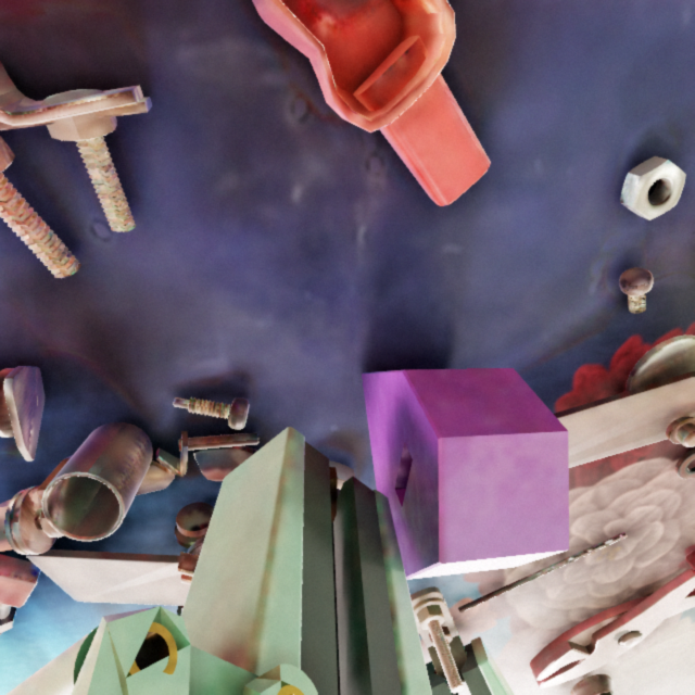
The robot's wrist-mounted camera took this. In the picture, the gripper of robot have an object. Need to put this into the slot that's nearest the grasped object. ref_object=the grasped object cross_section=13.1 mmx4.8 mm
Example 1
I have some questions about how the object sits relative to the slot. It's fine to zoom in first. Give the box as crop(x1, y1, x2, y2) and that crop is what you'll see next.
crop(270, 390, 450, 570)
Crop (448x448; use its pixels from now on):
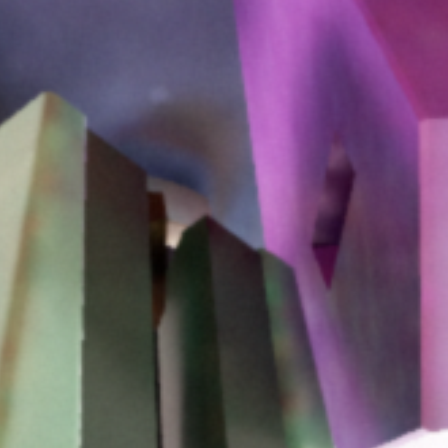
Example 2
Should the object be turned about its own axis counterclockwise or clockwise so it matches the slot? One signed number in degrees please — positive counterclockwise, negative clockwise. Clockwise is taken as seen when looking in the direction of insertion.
-4
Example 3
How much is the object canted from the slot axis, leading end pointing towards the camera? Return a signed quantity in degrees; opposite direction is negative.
6
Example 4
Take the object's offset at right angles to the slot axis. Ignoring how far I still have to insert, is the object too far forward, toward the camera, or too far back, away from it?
It's too far back.
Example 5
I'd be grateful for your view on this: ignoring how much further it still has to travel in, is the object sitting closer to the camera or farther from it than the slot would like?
farther
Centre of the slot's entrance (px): [331, 211]
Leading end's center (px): [163, 261]
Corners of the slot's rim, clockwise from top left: [335, 128], [355, 173], [328, 293], [310, 246]
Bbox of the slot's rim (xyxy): [310, 128, 355, 293]
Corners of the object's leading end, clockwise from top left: [162, 188], [168, 222], [165, 334], [159, 297]
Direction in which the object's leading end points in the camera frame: [0.99, -0.03, 0.13]
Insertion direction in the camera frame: [0.97, -0.01, 0.23]
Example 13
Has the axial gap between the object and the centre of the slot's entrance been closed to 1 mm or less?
No
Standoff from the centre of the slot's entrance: 13.8 mm
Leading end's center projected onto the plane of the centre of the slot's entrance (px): [307, 251]
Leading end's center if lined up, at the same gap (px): [180, 221]
